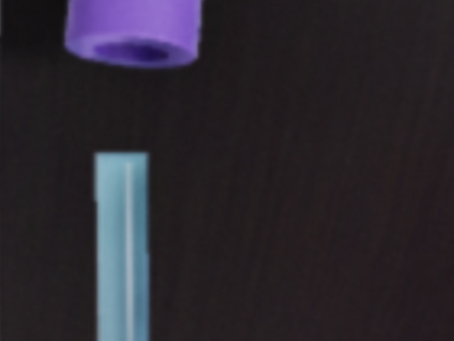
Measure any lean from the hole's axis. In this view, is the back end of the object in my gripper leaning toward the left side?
No

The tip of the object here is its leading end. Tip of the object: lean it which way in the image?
Right
